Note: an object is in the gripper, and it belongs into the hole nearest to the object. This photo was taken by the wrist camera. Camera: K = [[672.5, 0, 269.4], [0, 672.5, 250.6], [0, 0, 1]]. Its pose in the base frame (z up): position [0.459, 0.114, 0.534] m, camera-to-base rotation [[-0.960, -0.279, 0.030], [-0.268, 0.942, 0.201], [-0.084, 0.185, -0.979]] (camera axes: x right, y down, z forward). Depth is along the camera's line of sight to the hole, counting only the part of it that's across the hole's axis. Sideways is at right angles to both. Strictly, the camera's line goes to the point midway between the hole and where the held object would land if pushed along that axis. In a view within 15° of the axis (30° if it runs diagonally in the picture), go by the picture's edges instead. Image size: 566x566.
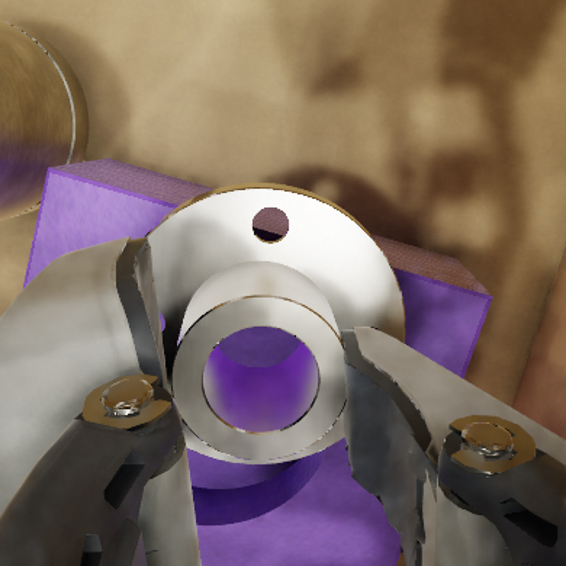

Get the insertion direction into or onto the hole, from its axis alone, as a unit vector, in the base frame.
[0.00, 0.00, -1.00]
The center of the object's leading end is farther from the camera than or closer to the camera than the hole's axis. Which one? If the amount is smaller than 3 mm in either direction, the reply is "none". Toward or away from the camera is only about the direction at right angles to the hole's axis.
Closer
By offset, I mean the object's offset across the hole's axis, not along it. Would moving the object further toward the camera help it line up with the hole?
No
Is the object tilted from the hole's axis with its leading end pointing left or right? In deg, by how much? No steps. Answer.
7.5° left
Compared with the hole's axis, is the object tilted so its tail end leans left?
No
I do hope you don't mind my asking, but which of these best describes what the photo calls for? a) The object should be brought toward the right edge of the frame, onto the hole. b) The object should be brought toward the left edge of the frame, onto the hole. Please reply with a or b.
b
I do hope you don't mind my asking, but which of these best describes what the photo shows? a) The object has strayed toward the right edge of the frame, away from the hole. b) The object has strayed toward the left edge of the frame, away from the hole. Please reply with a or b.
a
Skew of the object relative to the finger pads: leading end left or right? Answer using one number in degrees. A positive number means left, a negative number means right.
0.7
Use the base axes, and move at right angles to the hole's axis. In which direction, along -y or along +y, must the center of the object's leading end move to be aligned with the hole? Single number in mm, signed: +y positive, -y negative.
25.2
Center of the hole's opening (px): [200, 402]
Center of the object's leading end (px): [258, 322]
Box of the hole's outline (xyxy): [68, 270, 336, 525]
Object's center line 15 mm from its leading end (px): [259, 353]
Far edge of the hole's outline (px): [154, 514]
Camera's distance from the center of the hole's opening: 15.3 cm
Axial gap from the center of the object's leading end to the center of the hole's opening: 11.9 mm
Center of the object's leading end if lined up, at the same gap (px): [189, 426]
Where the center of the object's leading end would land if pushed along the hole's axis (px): [264, 306]
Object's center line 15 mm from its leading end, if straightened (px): [249, 347]
